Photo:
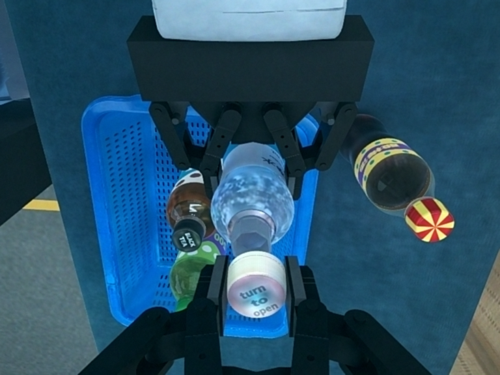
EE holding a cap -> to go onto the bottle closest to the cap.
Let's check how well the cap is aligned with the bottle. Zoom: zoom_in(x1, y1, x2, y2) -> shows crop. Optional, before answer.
zoom_in(200, 210, 310, 320)
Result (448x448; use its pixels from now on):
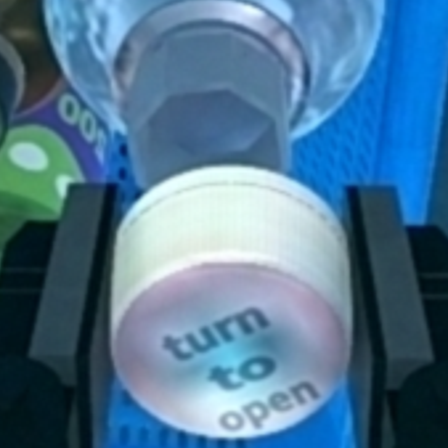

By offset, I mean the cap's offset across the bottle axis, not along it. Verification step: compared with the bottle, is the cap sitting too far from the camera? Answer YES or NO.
NO

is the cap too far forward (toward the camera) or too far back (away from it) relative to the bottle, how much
too far forward, 3 mm

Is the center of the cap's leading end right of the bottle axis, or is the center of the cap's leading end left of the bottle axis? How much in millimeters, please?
Right, 3 mm

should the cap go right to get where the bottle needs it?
no
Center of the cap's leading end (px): (231, 261)
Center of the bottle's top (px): (208, 150)
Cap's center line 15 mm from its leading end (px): (230, 344)
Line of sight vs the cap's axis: 40 degrees
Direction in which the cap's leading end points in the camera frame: [0.02, -0.44, 0.90]
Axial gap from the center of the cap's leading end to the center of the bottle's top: 29 mm
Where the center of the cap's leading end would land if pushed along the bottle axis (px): (231, 131)
